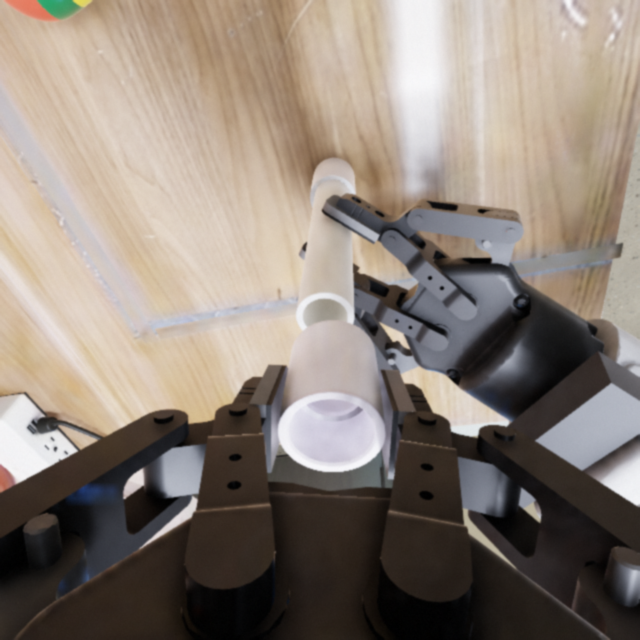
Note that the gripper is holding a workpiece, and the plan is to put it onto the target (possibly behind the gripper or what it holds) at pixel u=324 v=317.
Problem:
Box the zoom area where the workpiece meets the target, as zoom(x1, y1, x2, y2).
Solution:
zoom(180, 220, 440, 480)
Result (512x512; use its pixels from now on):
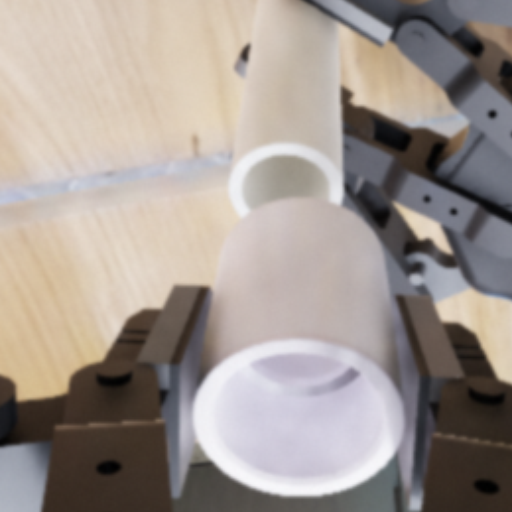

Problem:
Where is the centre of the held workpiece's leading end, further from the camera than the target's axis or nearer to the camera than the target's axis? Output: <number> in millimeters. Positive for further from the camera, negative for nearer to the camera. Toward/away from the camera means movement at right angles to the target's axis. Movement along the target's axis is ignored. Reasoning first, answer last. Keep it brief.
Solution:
Leading end at [301, 268], target at [285, 192]
Gap along the axis ≈ 28.0 mm
Pushed straight on, it lands at [304, 186]
Its miss has a component of 6.3 px nearer to the camera
Scale that way ≈ 3.46 px/mm
Offset = 6.3 / 3.46 = 1.8 mm
Answer: -1.8

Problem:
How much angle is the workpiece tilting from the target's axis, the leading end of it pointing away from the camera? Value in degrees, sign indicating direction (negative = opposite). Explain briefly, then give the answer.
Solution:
Leading end at [301, 268]
30 mm back along its center line: [299, 365]
If it were straight, that would be at [297, 383]
The difference has a component of 16.3 px nearer to the camera
At about 3.82 px/mm, that's 16.3 / 3.82 = 4.3 mm
Its back end leans asin(4.3 / 30) = 8° that way, so its leading end points further from the camera
Answer: +8

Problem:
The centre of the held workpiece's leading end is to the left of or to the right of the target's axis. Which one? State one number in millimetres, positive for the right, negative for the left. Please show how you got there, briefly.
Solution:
Leading end at [301, 268], target at [285, 192]
Gap along the axis ≈ 28.0 mm
Pushed straight on, it lands at [304, 186]
Its miss has a component of 19.1 px to the right
Scale that way ≈ 4.31 px/mm
Offset = 19.1 / 4.31 = 4.4 mm
Answer: +4.4
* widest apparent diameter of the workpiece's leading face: 165 px
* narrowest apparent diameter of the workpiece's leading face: 137 px
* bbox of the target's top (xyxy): [228, 144, 342, 235]
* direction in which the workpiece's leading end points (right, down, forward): [0.04, -0.49, 0.87]
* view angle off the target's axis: 37°
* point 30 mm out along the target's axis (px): [279, 280]
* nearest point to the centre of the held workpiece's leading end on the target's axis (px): [279, 273]
